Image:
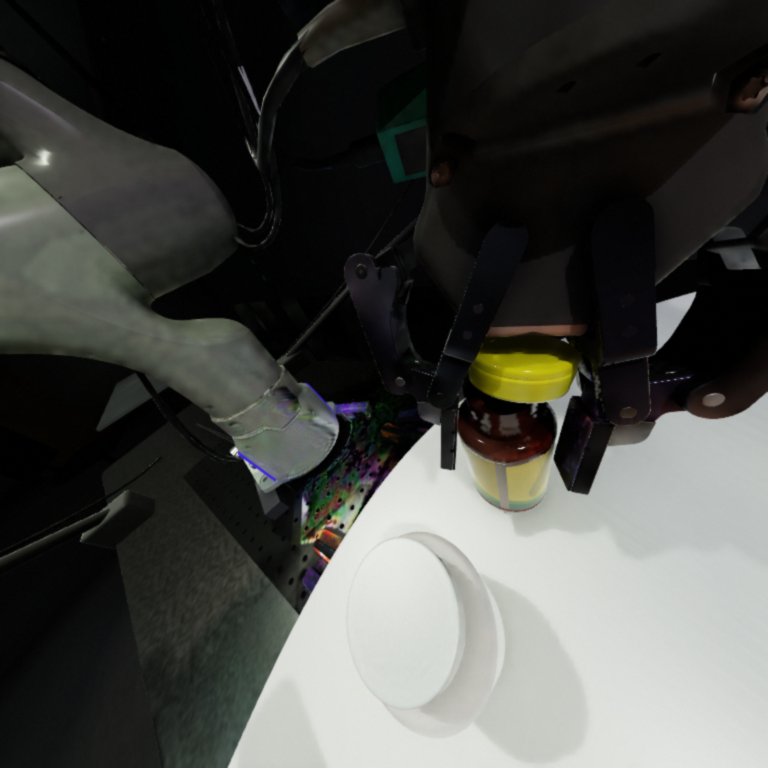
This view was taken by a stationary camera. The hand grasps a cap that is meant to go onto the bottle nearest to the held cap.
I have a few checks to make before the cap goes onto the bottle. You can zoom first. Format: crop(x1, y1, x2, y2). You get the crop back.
crop(390, 270, 620, 500)
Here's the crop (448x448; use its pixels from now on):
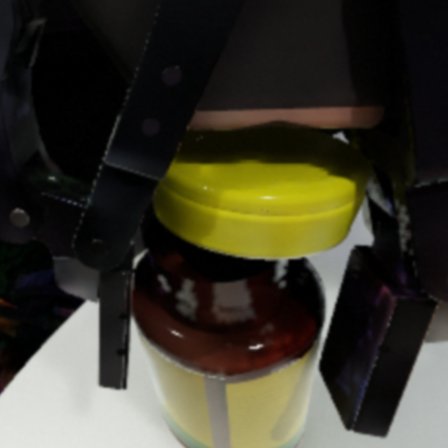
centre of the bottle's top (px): (212, 231)
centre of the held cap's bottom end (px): (243, 208)
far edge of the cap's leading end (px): (235, 171)
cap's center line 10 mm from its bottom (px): (251, 169)
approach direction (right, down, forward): [0.38, 0.69, 0.62]
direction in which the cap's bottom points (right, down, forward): [0.14, 0.84, 0.52]
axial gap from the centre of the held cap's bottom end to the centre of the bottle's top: 8.1 mm
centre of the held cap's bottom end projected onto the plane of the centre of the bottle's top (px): (243, 231)

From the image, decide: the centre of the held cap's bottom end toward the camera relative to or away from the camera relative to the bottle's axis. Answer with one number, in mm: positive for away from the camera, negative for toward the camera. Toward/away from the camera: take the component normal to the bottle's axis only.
-0.3

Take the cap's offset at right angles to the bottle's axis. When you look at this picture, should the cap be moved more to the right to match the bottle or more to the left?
left

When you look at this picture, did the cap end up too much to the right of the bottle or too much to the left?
right

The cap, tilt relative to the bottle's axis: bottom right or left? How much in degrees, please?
left, 10°

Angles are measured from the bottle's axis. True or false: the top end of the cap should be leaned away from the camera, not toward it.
False

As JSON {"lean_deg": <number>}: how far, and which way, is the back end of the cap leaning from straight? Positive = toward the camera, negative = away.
{"lean_deg": -14}
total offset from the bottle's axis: 6.9 mm
